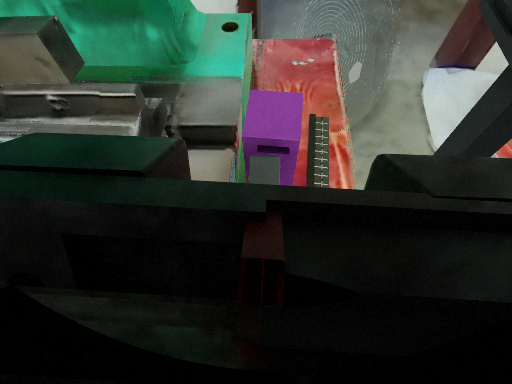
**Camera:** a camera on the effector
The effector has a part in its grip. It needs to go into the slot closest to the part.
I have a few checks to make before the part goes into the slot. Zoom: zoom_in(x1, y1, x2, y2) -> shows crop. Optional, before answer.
zoom_in(210, 100, 310, 200)
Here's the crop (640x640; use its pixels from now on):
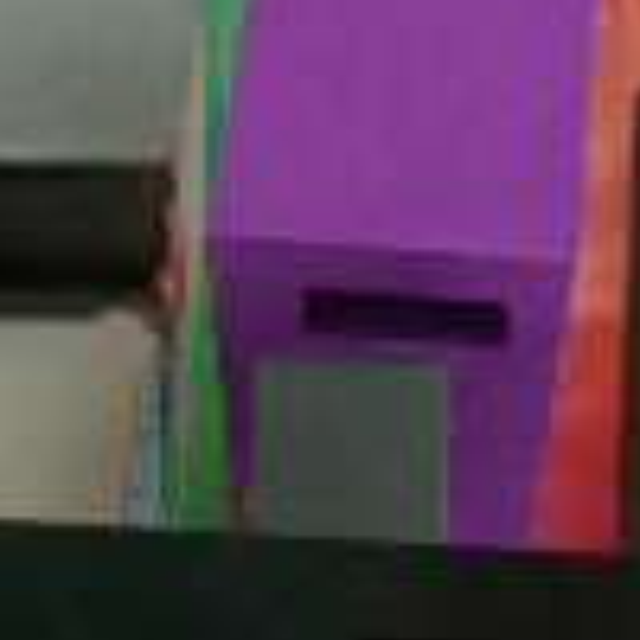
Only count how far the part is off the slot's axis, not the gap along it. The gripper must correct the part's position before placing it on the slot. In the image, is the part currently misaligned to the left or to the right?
To the left
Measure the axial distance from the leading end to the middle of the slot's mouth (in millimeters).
7
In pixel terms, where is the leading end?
(352, 353)
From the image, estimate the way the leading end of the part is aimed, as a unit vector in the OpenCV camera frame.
[0.04, -0.97, 0.26]
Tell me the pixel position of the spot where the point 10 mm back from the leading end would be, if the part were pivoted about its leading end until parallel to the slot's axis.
(339, 448)
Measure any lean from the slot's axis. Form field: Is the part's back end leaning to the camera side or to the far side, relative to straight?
The back end leans 13.6° to the far side.
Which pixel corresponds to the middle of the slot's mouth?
(402, 318)
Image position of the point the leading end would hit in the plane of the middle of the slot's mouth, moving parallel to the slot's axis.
(361, 286)
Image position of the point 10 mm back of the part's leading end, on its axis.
(348, 462)
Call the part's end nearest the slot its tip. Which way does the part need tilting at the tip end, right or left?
Right
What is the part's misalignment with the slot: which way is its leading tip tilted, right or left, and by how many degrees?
Left, 5.3 degrees
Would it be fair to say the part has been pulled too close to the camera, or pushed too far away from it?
pulled
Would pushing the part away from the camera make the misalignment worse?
No
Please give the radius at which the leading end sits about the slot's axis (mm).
6
